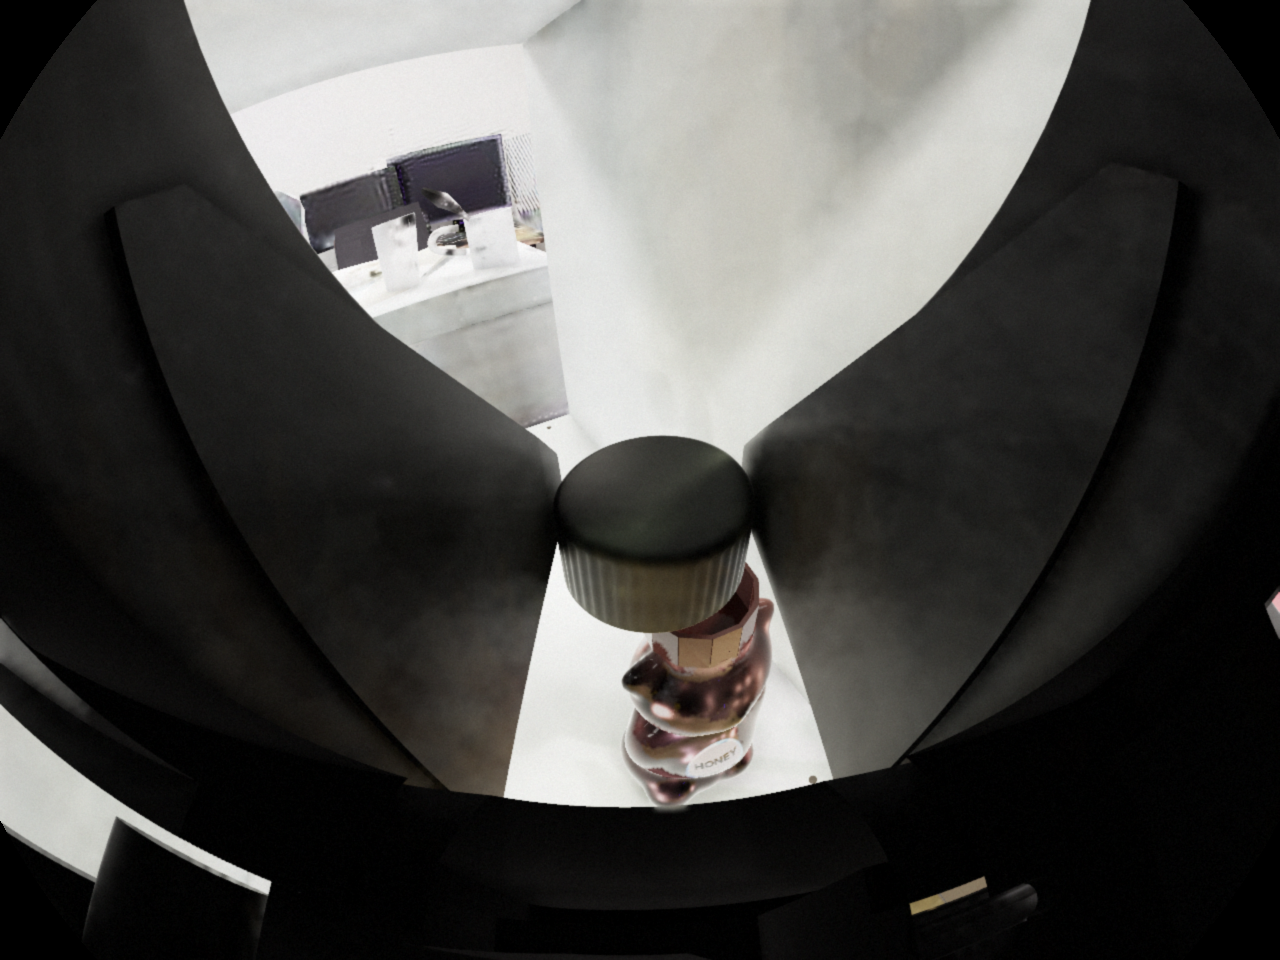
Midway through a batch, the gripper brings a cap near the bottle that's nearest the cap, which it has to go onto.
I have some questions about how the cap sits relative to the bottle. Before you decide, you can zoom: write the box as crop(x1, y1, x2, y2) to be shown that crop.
crop(430, 420, 890, 880)
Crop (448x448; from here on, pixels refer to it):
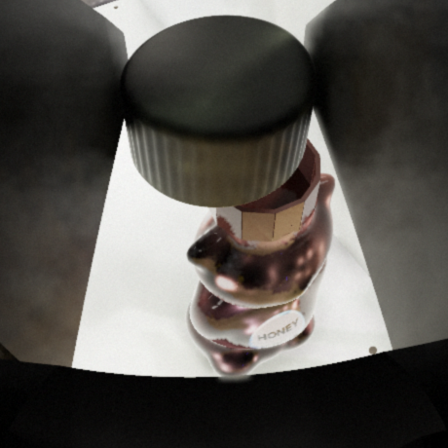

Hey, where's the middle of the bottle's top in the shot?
(262, 164)

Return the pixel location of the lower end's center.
(218, 133)

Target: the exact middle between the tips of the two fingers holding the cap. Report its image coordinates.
(210, 48)

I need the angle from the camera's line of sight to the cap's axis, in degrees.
40°

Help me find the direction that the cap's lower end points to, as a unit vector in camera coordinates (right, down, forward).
[0.03, 0.76, 0.65]

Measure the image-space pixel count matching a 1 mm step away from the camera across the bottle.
2.8

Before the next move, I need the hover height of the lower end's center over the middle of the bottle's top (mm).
31 mm

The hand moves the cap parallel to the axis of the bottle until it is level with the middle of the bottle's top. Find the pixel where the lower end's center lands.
(222, 210)

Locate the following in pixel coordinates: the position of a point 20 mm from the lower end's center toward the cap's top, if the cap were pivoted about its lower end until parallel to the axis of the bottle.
(214, 63)

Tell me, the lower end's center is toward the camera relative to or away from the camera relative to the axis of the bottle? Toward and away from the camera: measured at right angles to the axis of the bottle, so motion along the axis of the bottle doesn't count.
Toward

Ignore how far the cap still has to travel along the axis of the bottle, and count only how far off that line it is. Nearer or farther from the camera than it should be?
nearer

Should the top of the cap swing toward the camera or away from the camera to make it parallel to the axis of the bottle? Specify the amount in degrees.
Away, 1°
